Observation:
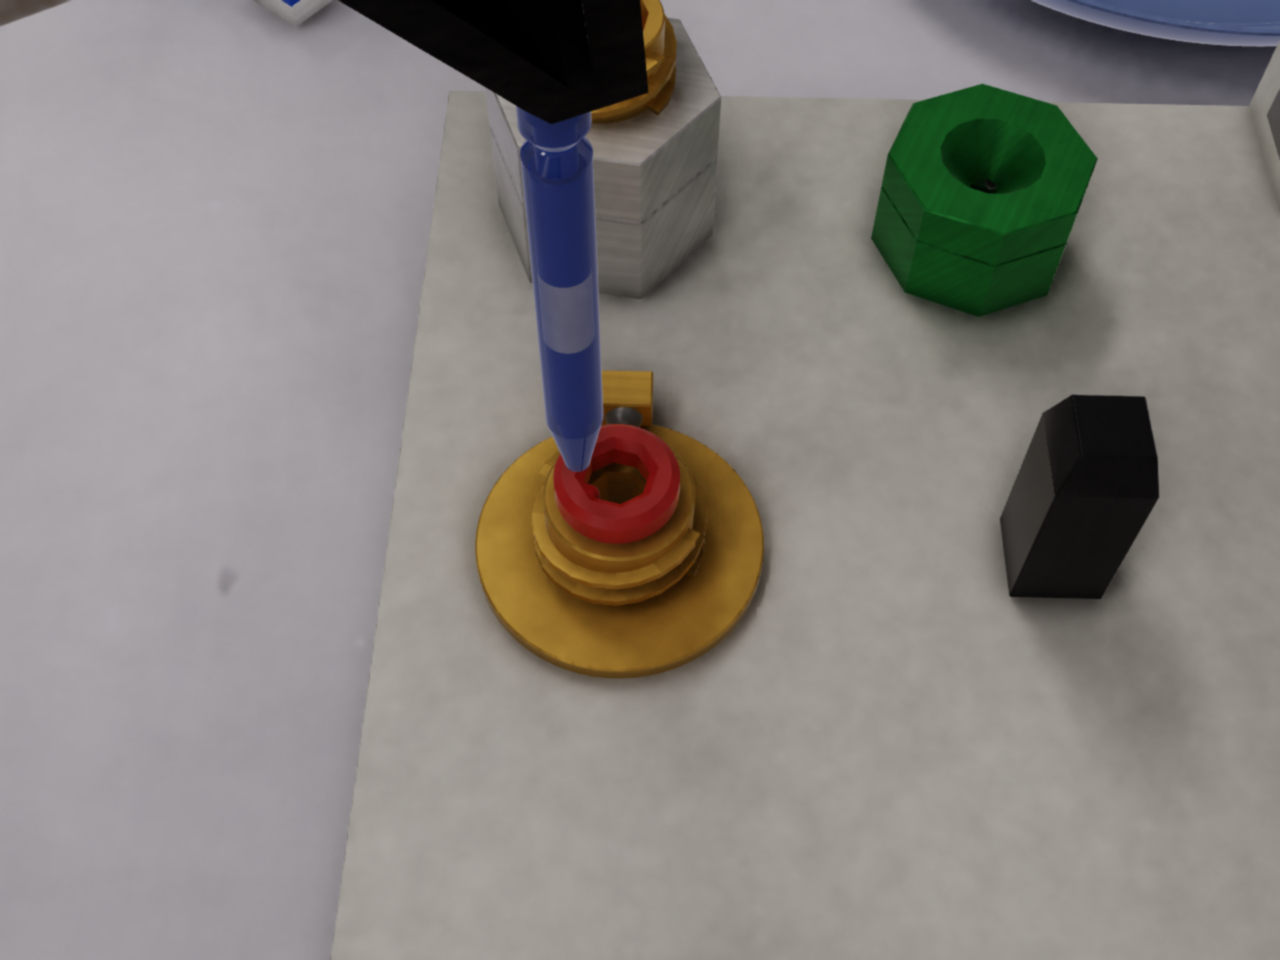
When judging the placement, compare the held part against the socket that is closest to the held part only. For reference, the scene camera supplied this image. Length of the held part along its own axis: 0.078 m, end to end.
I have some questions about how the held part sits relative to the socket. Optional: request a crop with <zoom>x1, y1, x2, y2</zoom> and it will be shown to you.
<zoom>470, 290, 740, 560</zoom>
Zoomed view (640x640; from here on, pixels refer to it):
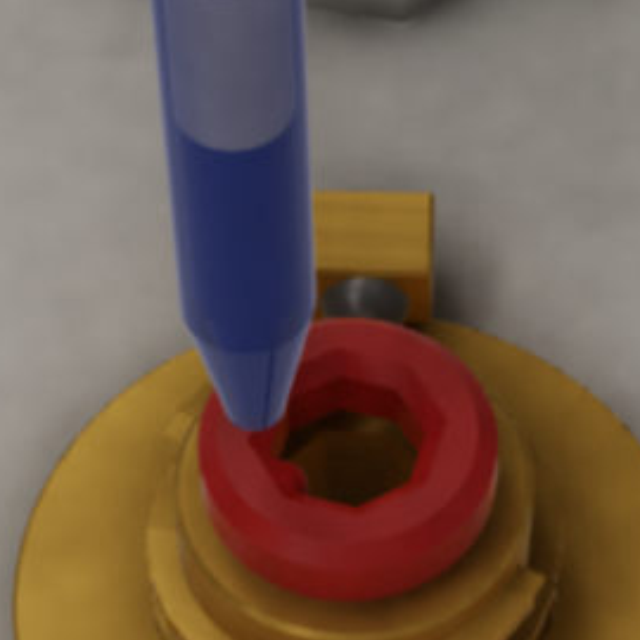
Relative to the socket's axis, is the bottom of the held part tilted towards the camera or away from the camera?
towards
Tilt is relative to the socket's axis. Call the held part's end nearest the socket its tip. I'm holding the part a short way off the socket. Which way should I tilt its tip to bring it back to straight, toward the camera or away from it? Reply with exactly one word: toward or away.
away
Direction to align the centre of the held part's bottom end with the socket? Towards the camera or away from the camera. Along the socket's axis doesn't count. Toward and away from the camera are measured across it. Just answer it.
away
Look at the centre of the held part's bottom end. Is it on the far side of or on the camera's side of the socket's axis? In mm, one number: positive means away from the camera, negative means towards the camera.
-0.6
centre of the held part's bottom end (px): (255, 408)
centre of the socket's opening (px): (347, 430)
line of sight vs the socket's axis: 33°
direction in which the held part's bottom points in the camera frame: [0.00, 0.56, 0.83]
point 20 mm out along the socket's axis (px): (342, 232)
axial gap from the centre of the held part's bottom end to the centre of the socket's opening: 3.8 mm
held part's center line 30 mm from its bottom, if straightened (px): (234, 88)
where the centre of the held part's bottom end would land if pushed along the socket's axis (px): (257, 443)
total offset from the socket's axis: 5.4 mm
